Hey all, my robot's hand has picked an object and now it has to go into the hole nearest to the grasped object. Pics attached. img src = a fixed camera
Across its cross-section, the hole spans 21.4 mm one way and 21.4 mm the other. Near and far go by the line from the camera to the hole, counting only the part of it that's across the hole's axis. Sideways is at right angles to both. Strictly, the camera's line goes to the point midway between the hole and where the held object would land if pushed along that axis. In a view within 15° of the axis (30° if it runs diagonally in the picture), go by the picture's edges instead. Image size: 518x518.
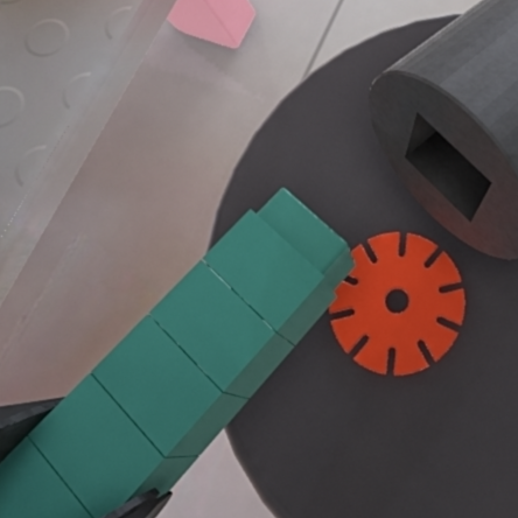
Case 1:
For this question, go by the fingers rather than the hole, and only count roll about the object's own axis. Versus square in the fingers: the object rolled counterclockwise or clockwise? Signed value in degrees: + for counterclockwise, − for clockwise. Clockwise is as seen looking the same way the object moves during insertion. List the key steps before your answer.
Across its leading end, its midline runs from (290, 199) to (353, 255)
Square in the fingers, that would run from (289, 199) to (353, 255)
So it's rolled about 1° counterclockwise
Answer: 1

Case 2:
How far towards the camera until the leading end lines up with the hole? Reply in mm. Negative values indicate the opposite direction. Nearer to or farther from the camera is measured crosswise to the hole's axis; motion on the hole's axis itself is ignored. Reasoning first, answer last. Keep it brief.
Leading end at (320, 227), hole at (444, 169)
Gap along the axis ≈ 26.0 mm
Pushed straight in, it lands at (408, 154)
Its miss has a component of 19.0 px farther from the camera
Scale that way ≈ 1.82 px/mm
Offset = 19.0 / 1.82 = 10.4 mm
Answer: 10.4

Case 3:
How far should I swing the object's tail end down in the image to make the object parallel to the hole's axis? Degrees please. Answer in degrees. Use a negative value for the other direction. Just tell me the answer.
-8

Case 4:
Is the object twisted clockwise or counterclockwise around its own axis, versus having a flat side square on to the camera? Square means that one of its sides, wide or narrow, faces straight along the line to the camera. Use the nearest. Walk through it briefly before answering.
Across its leading end, its midline runs from (290, 199) to (353, 255)
Square to the camera, that would run from (289, 197) to (352, 257)
So it's rolled about 17° counterclockwise
Answer: counterclockwise

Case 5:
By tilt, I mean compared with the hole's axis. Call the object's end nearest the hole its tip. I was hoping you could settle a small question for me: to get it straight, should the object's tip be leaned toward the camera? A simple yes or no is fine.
No

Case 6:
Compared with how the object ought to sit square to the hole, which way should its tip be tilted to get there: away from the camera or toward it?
Away from the camera

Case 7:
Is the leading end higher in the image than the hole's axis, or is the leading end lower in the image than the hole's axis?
higher

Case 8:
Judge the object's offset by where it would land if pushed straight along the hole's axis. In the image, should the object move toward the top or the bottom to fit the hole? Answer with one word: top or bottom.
bottom
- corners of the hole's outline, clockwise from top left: (417, 111), (492, 182), (470, 222), (404, 157)
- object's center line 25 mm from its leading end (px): (233, 322)
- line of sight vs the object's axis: 84°
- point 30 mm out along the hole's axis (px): (339, 261)
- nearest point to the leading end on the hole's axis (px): (354, 248)
